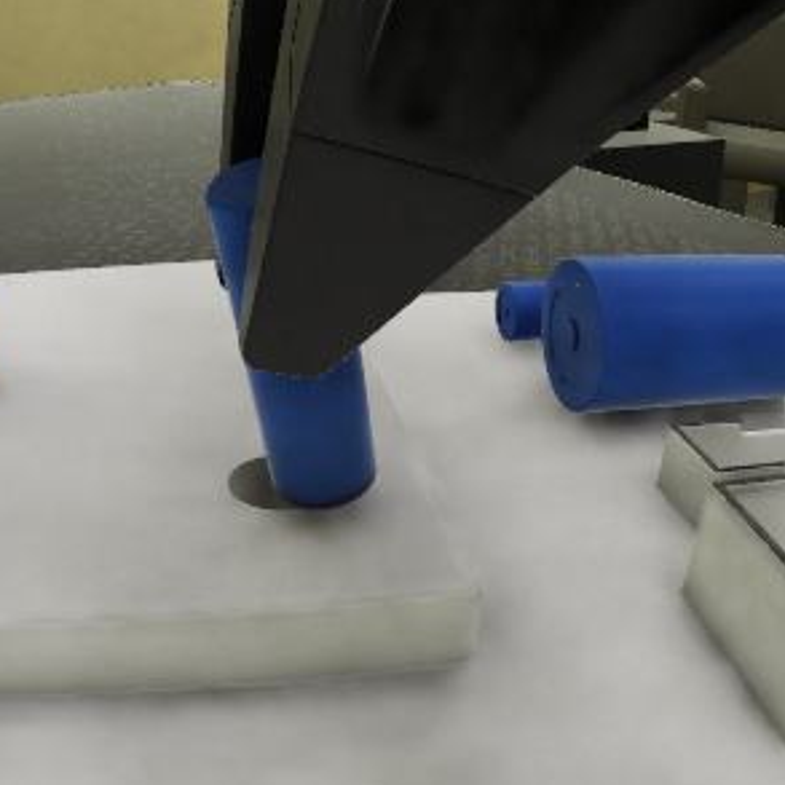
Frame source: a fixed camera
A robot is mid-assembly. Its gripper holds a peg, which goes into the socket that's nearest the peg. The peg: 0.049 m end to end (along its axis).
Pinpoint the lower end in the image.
(324, 474)
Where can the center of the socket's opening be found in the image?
(281, 480)
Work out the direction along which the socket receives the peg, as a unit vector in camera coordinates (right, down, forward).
[0.03, 0.89, 0.45]
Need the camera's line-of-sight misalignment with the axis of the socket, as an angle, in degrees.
59°
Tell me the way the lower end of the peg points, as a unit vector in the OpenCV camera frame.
[0.20, 0.77, 0.61]
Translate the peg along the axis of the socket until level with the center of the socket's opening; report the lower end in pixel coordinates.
(324, 494)
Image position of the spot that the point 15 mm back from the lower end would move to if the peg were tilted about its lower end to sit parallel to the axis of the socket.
(325, 384)
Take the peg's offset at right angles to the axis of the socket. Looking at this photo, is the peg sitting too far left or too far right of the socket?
It's sitting too far right.
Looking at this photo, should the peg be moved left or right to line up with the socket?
It should be moved left.
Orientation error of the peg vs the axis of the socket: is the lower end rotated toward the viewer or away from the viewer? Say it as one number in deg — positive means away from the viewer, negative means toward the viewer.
+12
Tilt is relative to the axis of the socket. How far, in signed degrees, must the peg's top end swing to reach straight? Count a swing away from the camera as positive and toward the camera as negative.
+12°
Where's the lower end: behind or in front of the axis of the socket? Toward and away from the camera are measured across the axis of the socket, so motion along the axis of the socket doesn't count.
In front
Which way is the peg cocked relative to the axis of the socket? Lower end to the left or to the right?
Right
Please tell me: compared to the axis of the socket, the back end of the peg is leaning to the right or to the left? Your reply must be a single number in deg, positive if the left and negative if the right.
+9
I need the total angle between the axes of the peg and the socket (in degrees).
15°
